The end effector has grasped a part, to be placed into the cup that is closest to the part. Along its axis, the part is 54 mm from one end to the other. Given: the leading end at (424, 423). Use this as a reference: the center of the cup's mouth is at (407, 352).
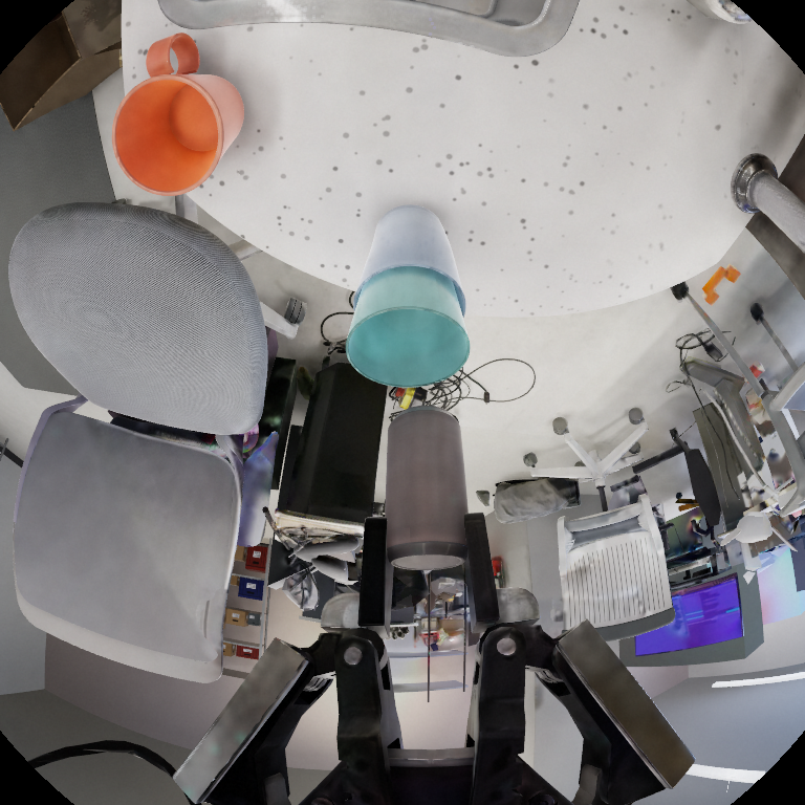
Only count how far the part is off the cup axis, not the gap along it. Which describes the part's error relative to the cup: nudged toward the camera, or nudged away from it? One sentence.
It's nudged away from the camera.
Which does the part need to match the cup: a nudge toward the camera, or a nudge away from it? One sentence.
It needs a nudge toward the camera.
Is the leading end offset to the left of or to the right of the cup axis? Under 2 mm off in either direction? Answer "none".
Right
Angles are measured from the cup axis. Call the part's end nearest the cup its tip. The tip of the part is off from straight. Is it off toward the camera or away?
away
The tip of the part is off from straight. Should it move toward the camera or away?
toward
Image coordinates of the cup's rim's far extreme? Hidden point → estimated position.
(409, 386)
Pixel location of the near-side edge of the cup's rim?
(406, 308)
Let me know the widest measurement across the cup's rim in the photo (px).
118
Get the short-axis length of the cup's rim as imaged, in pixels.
77
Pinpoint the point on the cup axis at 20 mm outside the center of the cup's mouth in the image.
(407, 395)
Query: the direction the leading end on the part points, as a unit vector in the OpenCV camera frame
[0.01, -0.79, 0.62]
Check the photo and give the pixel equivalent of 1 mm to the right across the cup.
2.6
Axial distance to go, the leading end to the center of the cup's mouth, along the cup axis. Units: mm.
22 mm
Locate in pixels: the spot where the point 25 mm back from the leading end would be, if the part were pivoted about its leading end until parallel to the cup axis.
(425, 485)
